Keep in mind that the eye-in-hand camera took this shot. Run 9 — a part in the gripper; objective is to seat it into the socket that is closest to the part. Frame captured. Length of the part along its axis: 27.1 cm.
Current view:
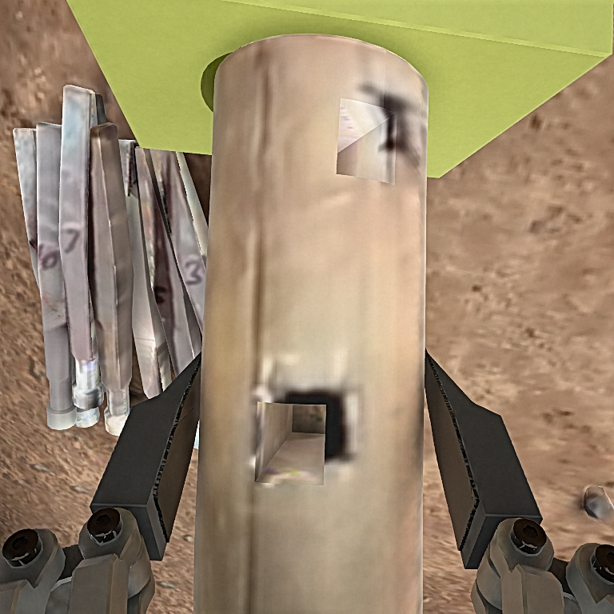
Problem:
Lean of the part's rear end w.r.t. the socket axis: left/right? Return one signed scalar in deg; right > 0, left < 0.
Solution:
1
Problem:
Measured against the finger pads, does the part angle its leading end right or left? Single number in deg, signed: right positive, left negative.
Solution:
0
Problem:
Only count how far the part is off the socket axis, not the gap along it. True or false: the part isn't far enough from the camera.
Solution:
True
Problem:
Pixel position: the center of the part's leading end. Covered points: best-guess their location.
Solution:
[317, 92]
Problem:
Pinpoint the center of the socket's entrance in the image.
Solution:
[295, 105]
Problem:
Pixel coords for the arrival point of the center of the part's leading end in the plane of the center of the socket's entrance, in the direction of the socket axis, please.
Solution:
[317, 84]
